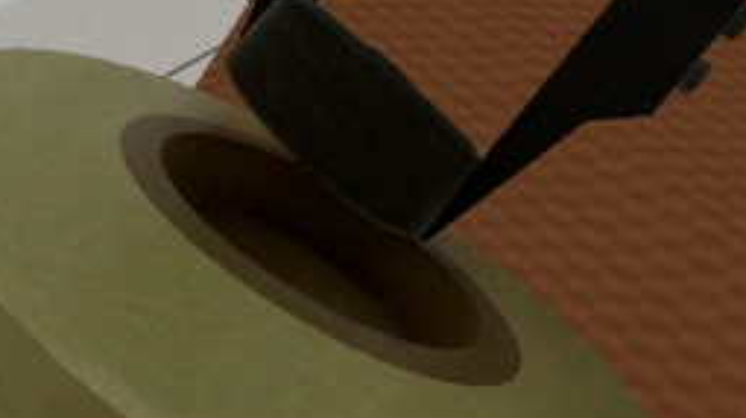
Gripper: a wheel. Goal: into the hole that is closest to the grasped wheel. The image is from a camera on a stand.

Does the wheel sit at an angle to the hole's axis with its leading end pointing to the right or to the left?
Left
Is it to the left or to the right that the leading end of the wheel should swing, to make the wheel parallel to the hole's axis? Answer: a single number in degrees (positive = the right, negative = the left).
+12.3
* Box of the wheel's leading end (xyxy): [221, 74, 402, 243]
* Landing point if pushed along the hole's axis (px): (301, 173)
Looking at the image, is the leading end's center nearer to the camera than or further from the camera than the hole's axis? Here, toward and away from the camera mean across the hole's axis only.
Further
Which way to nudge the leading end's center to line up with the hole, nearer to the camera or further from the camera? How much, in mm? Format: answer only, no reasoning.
17.1 mm nearer
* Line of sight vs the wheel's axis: 81.0 deg
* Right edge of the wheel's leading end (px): (402, 236)
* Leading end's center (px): (312, 154)
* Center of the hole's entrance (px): (323, 223)
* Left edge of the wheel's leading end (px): (225, 74)
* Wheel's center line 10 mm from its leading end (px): (354, 106)
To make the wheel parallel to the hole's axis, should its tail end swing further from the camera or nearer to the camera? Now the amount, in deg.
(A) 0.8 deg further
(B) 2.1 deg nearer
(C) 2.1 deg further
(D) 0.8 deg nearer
B
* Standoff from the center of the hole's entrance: 3.5 mm
